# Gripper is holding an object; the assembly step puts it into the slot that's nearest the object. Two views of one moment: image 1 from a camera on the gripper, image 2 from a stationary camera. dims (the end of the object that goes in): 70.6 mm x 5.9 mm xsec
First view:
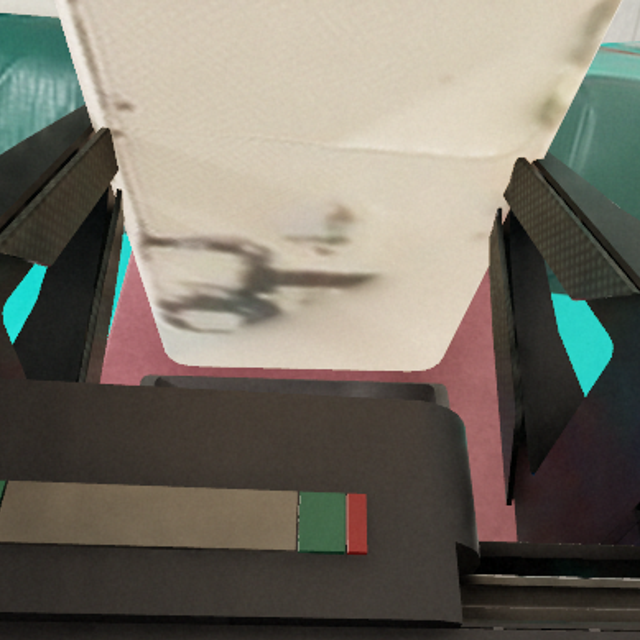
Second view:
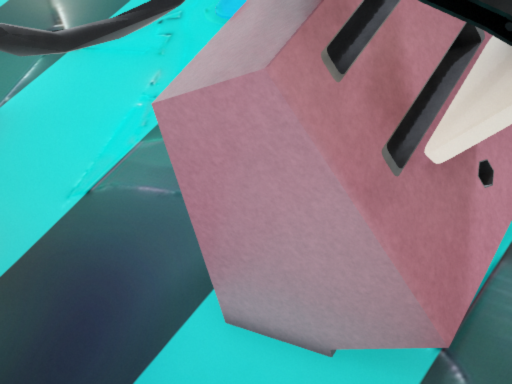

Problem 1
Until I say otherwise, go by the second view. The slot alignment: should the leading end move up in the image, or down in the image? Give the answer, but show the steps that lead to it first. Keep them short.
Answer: Leading end at (462, 98), slot at (437, 89)
Gap along the axis ≈ 8.5 mm
Pushed straight in, it lands at (441, 103)
Its miss has a component of 14.1 px down in the image
Scale that way ≈ 2.98 px/mm
Offset = 14.1 / 2.98 = 4.7 mm
Answer: up
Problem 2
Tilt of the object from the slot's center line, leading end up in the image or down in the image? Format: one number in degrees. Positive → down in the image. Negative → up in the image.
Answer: 15
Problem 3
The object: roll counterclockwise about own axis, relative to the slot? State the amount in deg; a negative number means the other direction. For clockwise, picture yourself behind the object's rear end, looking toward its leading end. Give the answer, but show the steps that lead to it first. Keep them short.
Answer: Across its leading end, its midline runs from (456, 92) to (468, 104)
Matched to the slot, that would run from (456, 91) to (468, 104)
So it's rolled about 1° counterclockwise
Answer: 1
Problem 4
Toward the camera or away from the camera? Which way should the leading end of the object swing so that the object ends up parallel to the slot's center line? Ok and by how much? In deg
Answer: toward, 9°
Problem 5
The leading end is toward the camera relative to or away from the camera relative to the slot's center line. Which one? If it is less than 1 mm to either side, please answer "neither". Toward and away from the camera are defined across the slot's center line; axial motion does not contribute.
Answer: neither
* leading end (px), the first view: (305, 360)
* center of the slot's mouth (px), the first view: (297, 394)
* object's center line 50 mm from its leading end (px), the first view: (317, 252)
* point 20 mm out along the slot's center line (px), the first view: (299, 340)
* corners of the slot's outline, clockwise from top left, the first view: (155, 376), (433, 384), (437, 412), (149, 404)
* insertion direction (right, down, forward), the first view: [-0.10, 0.70, 0.71]
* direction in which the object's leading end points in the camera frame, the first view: [-0.12, 0.45, 0.89]
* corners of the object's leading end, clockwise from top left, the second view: (488, 37), (500, 49), (432, 166), (419, 153)
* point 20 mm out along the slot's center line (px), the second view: (488, 76)
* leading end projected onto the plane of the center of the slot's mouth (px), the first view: (304, 382)
